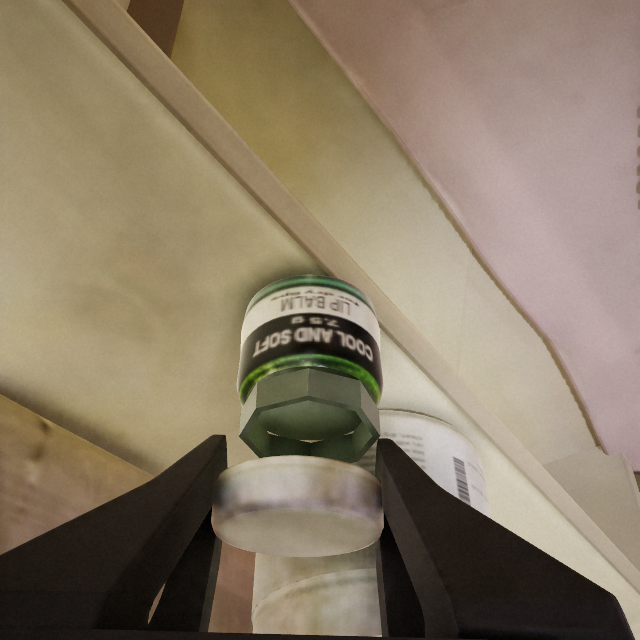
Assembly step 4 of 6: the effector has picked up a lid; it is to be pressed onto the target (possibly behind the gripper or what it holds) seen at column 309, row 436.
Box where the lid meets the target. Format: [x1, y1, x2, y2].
[200, 330, 460, 590]
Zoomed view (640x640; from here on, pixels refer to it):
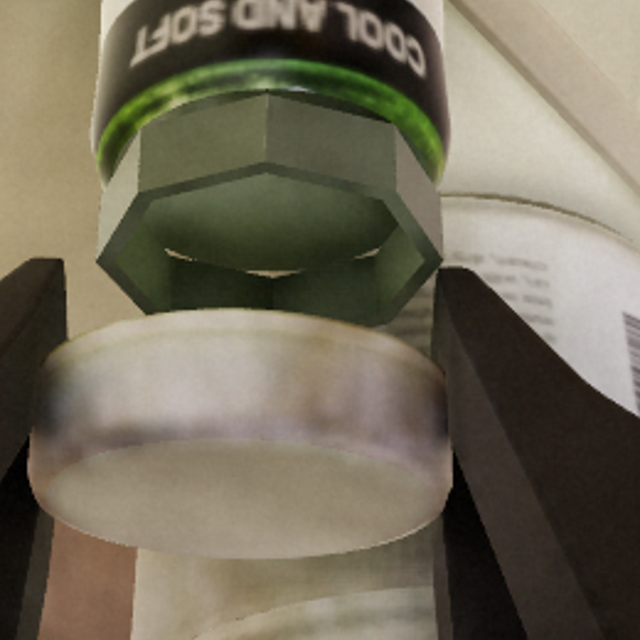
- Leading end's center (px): (243, 388)
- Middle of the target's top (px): (269, 261)
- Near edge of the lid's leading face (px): (242, 305)
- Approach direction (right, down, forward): [0.00, -0.76, 0.65]
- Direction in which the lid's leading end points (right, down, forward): [0.02, -0.84, 0.54]
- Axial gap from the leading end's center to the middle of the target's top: 0.8 cm
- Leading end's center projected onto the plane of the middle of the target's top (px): (245, 298)
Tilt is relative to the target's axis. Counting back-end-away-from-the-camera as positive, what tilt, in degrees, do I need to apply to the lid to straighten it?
-7 degrees
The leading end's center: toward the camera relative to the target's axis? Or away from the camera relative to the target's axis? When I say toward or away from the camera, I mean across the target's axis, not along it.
Away
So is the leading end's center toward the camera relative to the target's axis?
No
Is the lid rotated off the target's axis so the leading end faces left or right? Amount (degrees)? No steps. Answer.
Right, 1°
